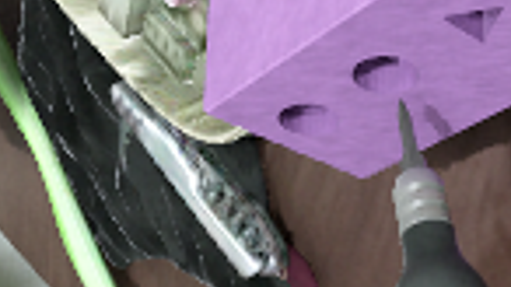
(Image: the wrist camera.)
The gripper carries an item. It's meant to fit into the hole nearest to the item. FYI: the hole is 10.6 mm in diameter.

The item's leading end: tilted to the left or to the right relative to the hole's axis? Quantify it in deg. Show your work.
Leading end at (401, 100)
30 mm back along its center line: (433, 264)
If it were straight, that would be at (401, 283)
The difference has a component of 31.3 px to the right
At about 6.88 px/mm, that's 31.3 / 6.88 = 4.5 mm
Its back end leans asin(4.5 / 30) = 9° that way, so its leading end points to the left
Answer: 9° left
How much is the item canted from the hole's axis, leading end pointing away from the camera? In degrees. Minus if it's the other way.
10
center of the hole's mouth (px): (385, 75)
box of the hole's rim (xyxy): [351, 56, 419, 93]
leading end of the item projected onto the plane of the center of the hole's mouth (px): (401, 73)
